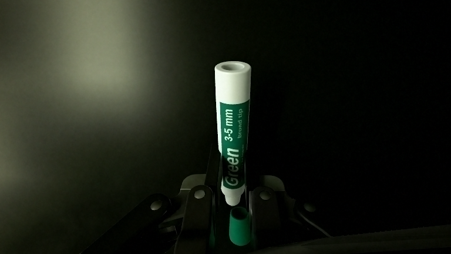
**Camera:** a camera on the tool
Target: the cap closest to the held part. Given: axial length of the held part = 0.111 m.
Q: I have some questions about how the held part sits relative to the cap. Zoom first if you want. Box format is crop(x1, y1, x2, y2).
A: crop(180, 150, 280, 250)
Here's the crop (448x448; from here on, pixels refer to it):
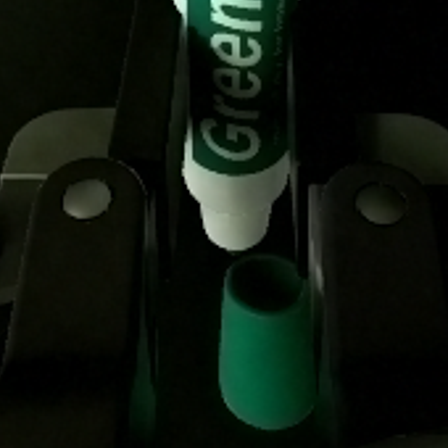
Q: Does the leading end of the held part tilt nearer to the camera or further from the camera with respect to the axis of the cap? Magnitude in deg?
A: 18° further
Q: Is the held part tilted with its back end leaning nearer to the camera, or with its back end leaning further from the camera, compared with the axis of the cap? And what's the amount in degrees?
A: 18° nearer
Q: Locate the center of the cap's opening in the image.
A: (267,282)
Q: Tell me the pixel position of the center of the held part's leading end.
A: (235,247)
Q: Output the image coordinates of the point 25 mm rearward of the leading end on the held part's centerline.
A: (235,155)
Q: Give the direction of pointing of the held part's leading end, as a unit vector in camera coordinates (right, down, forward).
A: [0.02, 0.82, 0.58]
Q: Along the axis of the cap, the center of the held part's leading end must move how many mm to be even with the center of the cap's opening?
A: 7.2 mm
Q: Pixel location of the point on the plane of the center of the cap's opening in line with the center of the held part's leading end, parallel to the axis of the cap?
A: (235,280)
